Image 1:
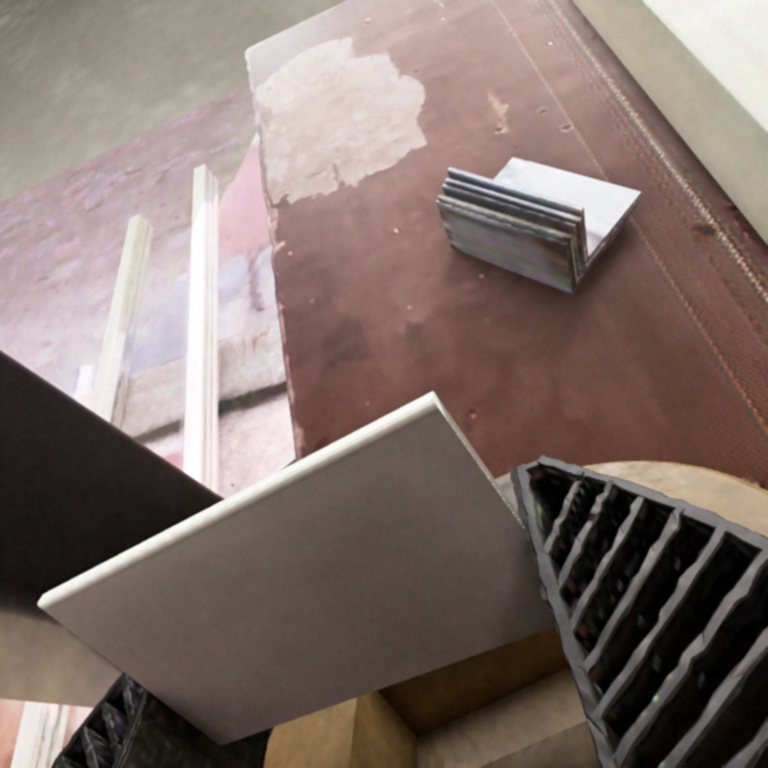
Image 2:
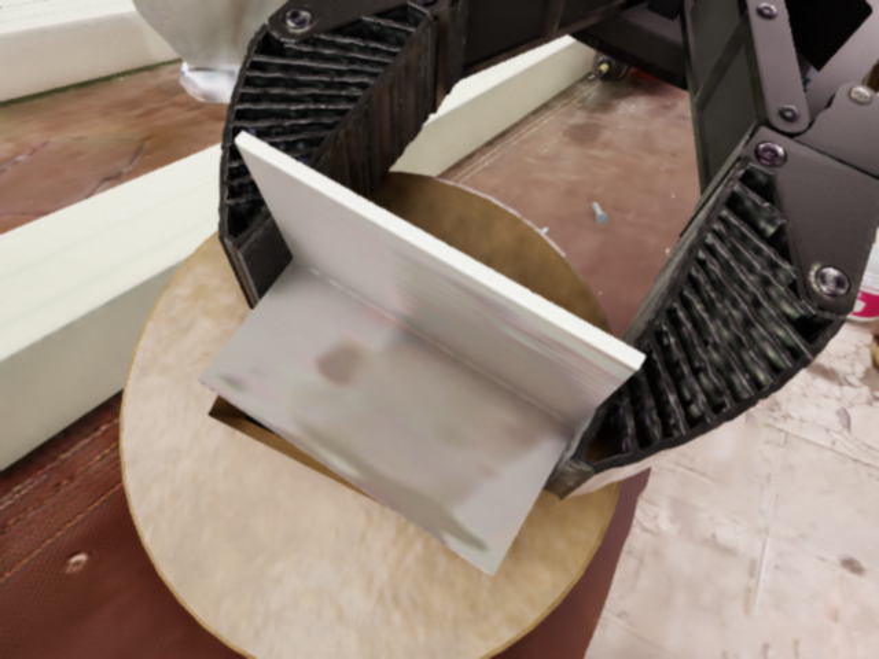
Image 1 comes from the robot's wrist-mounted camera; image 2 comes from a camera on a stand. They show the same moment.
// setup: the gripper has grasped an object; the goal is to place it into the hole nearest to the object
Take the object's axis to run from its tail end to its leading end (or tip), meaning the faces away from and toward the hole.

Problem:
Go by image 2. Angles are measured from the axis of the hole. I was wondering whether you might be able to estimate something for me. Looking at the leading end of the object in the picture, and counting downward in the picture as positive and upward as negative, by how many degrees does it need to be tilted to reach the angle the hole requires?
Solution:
-9.0°
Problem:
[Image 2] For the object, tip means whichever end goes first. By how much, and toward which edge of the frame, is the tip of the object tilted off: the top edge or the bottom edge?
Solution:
9.0° toward the bottom edge
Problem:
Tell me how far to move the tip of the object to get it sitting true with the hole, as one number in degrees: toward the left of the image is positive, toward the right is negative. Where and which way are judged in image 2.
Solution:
-3.1°
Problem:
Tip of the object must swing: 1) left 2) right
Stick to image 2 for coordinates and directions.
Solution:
2
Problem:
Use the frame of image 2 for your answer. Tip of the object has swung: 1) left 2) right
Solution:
1
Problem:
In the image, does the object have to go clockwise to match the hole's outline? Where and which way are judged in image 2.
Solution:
No.
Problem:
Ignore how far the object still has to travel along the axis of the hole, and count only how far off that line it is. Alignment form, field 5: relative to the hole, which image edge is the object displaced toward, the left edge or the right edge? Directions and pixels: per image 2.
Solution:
Right edge
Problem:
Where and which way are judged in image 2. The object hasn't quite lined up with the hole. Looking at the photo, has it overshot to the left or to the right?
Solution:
It has overshot to the right.
